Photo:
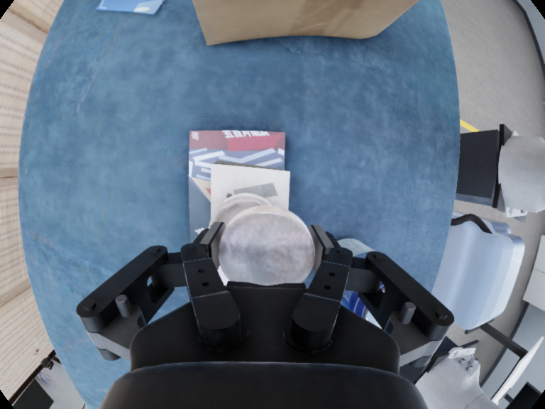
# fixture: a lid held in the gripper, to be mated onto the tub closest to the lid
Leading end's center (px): [266, 248]
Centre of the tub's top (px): [245, 236]
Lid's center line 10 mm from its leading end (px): [266, 256]
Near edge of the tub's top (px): [241, 200]
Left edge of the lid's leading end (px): [221, 250]
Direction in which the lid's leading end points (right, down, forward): [-0.01, -0.28, 0.96]
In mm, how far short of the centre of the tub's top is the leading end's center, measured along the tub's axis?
Hard to tell at this size: about 8 to 26 mm. A closer look would settle it.
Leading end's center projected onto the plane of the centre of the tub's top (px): [264, 240]
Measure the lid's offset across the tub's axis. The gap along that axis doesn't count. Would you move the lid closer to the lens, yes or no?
Yes
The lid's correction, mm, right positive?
-13 mm
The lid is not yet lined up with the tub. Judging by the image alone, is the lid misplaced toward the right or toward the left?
Toward the right
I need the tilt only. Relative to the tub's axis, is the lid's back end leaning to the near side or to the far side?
Far side
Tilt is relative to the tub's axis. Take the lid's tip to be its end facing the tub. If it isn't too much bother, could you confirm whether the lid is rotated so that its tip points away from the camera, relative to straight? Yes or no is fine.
No
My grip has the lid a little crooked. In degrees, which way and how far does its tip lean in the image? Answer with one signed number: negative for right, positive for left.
-6°
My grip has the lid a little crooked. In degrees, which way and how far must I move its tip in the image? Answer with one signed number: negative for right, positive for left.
6°
